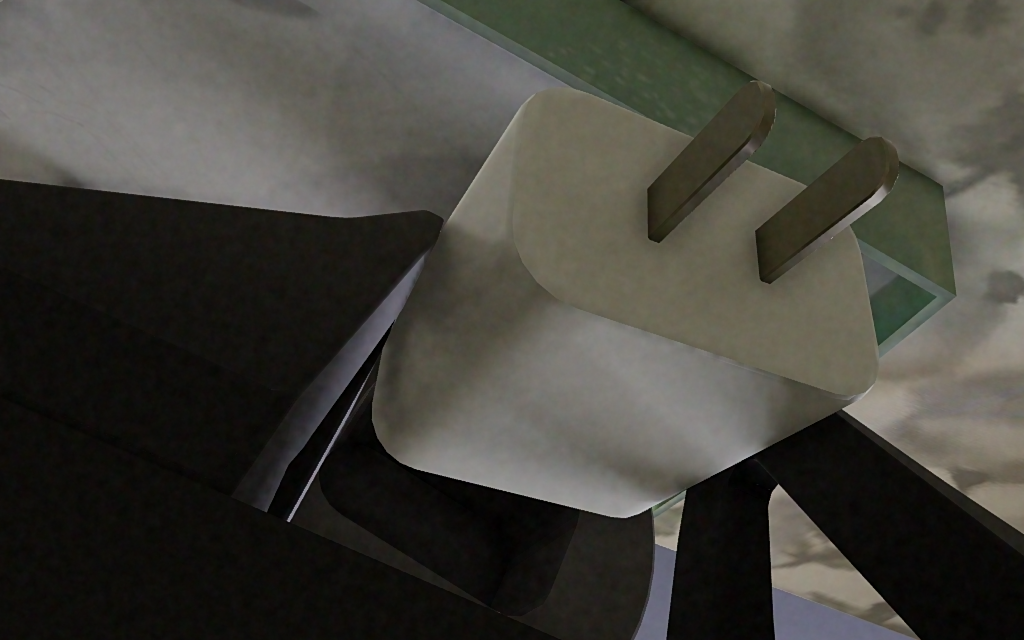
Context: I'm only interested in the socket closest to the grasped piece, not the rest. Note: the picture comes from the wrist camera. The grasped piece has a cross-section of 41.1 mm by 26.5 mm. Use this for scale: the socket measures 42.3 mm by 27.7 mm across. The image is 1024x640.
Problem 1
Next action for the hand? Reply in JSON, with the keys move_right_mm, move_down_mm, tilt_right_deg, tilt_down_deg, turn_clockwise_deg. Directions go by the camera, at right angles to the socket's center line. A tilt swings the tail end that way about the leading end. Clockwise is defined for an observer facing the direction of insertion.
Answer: {"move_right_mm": 1.7, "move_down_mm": 1.4, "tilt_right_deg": -1, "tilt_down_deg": -2, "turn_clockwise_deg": 21}

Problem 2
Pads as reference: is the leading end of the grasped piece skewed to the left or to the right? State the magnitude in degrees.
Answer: left, 3°

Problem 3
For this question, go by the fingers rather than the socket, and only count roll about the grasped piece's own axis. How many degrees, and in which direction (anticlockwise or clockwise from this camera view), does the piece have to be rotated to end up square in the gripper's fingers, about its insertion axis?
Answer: 13°, clockwise

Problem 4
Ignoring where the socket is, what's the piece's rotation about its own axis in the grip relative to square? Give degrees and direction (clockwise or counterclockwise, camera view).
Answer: 13° counterclockwise

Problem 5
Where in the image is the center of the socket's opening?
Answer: [456, 489]

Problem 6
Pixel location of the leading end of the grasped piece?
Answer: [522, 404]

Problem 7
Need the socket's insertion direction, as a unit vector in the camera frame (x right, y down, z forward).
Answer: [-0.40, 0.50, 0.77]

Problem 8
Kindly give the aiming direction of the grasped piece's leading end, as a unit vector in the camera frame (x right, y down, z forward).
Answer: [-0.42, 0.46, 0.79]

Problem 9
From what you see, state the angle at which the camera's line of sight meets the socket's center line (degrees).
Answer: 29°

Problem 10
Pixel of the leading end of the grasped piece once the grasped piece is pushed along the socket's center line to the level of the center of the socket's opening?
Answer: [447, 480]
